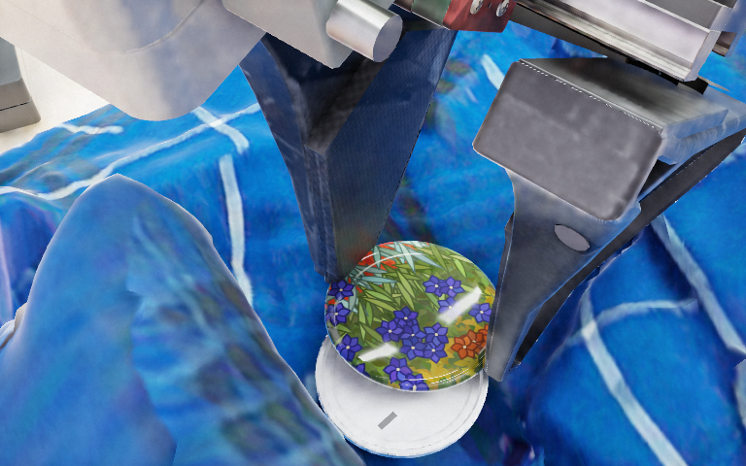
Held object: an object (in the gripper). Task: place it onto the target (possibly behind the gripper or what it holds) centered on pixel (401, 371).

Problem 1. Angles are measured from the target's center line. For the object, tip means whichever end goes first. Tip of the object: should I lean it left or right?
Right.
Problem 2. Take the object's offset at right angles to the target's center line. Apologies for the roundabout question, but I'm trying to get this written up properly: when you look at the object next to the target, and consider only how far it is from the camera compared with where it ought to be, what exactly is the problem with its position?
It's too far from the camera
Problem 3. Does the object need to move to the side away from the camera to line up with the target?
No
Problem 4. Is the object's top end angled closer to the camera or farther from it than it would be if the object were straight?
It's angled farther from the camera.
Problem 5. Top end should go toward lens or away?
toward
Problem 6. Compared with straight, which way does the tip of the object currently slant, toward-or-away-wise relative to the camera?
Toward the camera
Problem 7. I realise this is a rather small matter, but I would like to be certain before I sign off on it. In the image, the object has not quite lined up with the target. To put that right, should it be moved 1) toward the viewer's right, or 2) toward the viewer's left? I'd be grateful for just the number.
2
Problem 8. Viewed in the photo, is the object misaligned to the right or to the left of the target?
Right
